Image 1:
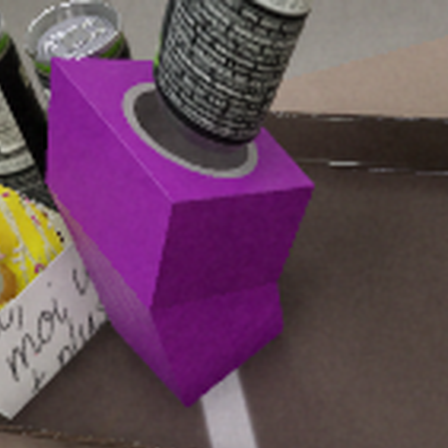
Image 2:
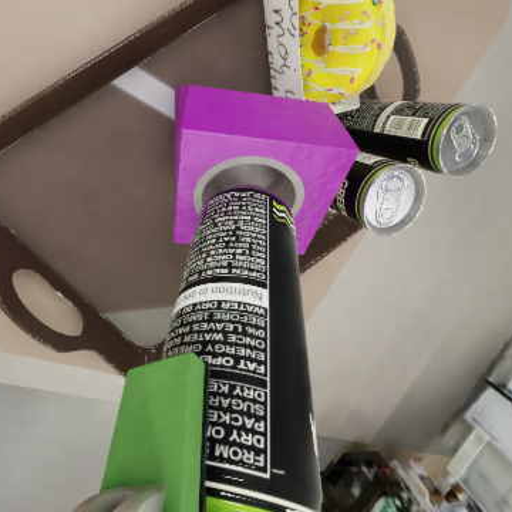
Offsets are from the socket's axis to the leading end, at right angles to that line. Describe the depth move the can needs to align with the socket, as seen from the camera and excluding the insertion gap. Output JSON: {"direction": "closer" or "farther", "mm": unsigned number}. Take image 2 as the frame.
{"direction": "closer", "mm": 3.1}

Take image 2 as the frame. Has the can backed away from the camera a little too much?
Yes

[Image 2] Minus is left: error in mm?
-1.6 mm

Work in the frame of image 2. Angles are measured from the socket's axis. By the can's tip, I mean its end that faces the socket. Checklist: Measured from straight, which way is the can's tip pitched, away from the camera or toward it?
The tip is pitched 3° away from the camera.

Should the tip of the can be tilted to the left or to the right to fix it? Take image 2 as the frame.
The tip should be tilted to the left.

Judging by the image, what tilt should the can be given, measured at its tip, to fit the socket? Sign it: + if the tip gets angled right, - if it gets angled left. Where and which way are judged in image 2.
-7°

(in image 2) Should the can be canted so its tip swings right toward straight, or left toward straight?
Left
